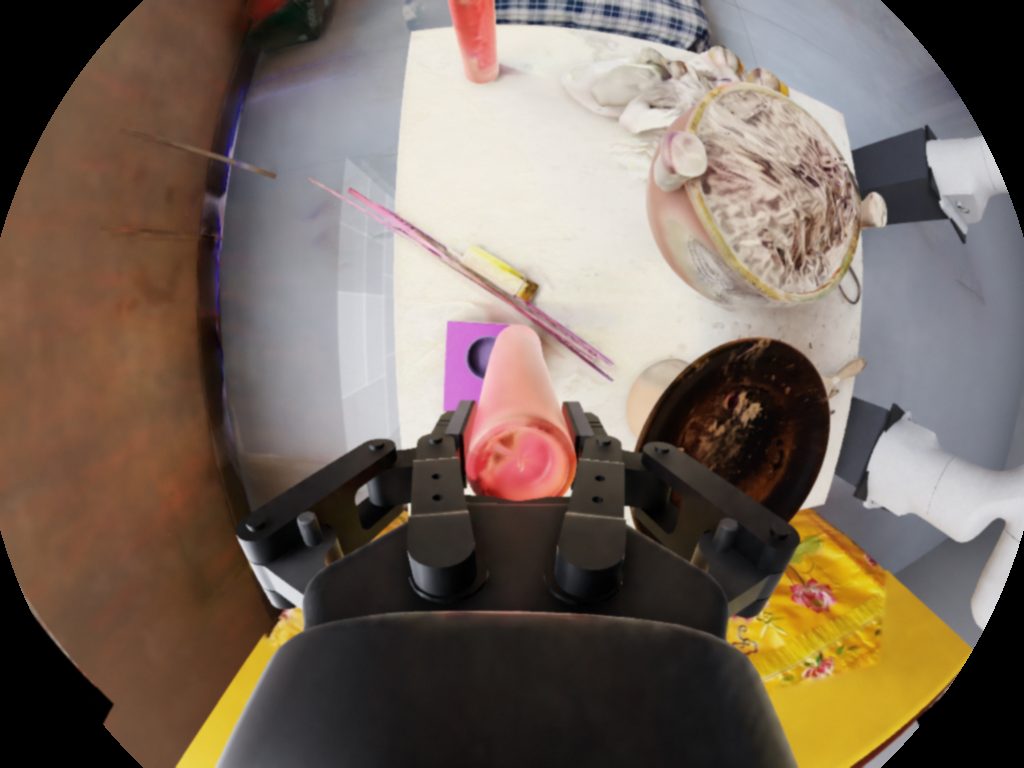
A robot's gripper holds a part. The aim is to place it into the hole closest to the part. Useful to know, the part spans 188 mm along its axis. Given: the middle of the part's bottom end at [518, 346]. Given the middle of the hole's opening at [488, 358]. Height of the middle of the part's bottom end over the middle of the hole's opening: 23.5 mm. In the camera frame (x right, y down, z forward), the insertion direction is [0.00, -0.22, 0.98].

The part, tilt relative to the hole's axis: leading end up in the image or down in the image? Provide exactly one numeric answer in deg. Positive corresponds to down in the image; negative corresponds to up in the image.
-5.1
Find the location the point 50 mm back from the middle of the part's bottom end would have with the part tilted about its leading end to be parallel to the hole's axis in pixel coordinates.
[519, 355]
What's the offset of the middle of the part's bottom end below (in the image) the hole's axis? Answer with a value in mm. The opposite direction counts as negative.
-13.4
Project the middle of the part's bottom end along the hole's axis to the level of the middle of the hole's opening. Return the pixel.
[517, 343]
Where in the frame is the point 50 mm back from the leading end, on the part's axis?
[518, 361]
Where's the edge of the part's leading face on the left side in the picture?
[495, 346]
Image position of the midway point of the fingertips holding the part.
[519, 426]
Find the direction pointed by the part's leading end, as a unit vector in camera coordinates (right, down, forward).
[0.00, -0.30, 0.95]
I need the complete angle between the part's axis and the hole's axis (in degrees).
5.1°
